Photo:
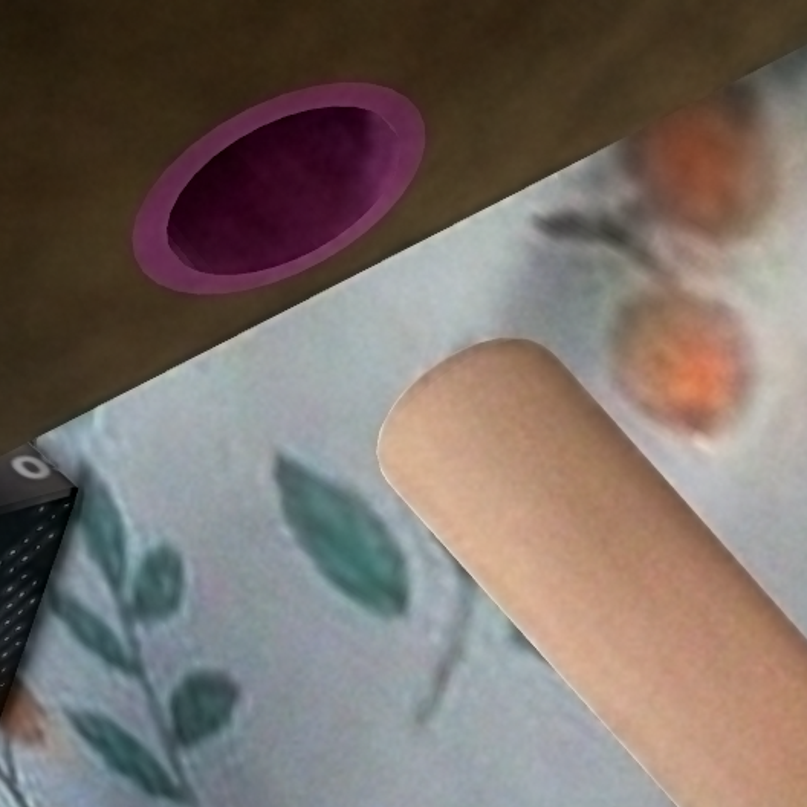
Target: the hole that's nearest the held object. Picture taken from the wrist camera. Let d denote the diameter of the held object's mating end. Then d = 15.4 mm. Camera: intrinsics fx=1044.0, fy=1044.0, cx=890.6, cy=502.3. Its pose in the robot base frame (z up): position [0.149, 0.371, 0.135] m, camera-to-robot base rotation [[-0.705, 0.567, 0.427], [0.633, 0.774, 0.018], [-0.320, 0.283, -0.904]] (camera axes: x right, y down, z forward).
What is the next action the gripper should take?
Swing the held object's rear end 2° to the left, pivoting on its leading end. Move the held object 0.4 cm away from the viewer. Then push it straight in.
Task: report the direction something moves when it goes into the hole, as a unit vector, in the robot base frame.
[0.00, -1.00, 0.00]
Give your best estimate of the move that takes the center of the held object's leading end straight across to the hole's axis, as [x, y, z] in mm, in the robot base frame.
[2.6, 0.0, -3.5]
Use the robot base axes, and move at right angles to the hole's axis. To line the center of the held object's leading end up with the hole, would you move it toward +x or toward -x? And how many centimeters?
+x, 0.3 cm
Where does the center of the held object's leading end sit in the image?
(437, 376)
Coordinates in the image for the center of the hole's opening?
(291, 194)
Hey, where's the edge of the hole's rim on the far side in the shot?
(329, 241)
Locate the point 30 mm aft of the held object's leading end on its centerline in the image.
(700, 671)
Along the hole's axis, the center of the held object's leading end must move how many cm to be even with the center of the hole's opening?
2.0 cm
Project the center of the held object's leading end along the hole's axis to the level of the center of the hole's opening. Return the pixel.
(268, 171)
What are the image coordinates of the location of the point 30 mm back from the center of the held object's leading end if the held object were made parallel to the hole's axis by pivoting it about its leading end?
(689, 681)
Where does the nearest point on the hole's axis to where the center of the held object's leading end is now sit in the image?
(451, 388)
